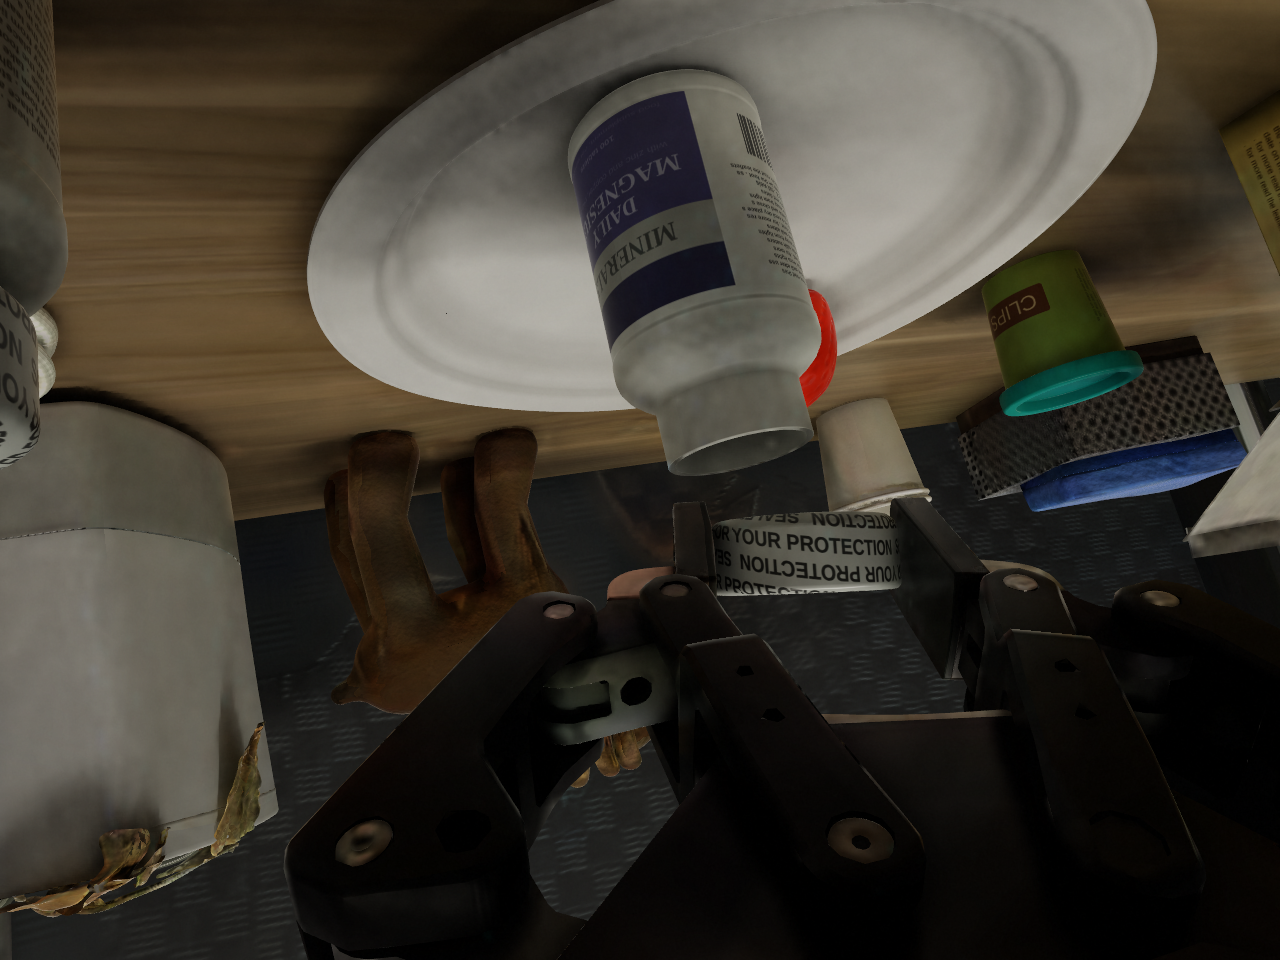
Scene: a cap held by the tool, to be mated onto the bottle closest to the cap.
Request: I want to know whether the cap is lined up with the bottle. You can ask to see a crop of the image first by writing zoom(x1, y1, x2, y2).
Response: zoom(570, 330, 1000, 760)
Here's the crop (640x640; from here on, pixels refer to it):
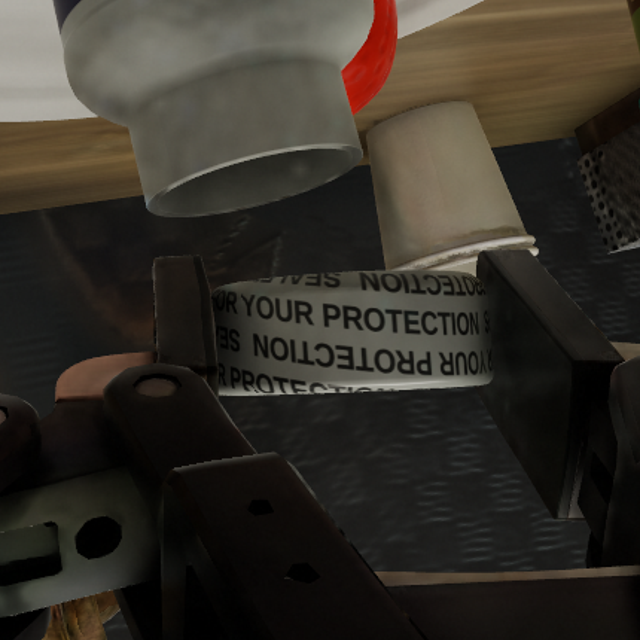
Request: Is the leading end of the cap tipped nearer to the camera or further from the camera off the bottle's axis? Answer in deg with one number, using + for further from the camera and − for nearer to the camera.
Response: -3
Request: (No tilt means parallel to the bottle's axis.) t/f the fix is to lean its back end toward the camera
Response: true
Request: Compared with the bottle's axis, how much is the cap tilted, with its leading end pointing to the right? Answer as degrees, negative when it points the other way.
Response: 10
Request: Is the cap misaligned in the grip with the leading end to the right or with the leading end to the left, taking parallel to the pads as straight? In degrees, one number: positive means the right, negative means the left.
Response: -1
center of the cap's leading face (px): (340, 282)
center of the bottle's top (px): (254, 184)
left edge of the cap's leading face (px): (205, 290)
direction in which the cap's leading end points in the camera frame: [-0.04, -0.99, 0.14]
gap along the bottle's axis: 16.5 mm
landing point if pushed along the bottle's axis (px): (312, 174)
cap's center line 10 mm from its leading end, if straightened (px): (358, 351)
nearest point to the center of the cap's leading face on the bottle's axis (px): (282, 294)
